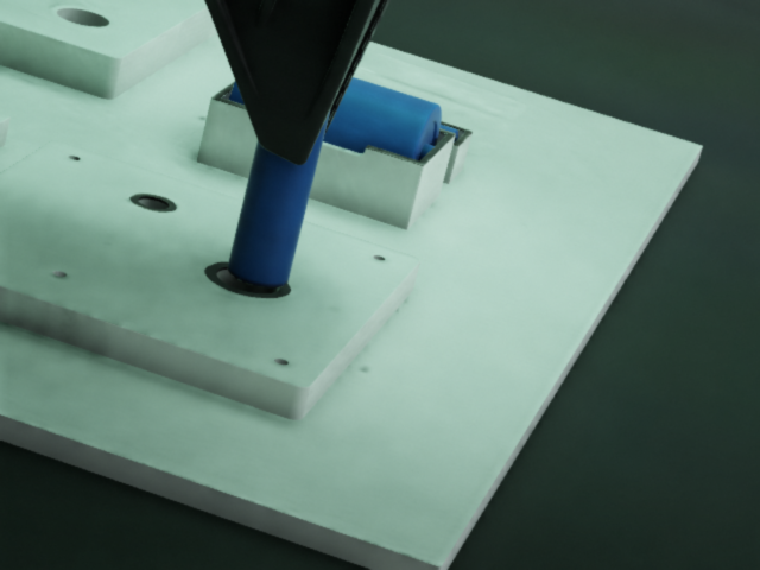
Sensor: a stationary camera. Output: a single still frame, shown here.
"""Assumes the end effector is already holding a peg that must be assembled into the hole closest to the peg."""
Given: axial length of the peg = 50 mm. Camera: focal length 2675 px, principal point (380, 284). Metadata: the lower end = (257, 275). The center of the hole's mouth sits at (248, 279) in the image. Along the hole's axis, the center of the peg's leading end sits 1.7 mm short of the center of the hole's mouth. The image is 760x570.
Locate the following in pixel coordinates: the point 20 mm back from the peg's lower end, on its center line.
(274, 204)

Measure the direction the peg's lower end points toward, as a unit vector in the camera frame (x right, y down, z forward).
[-0.24, 0.91, 0.35]

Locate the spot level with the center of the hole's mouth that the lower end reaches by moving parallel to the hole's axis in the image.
(256, 282)

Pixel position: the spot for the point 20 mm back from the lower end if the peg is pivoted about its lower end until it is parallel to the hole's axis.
(274, 204)
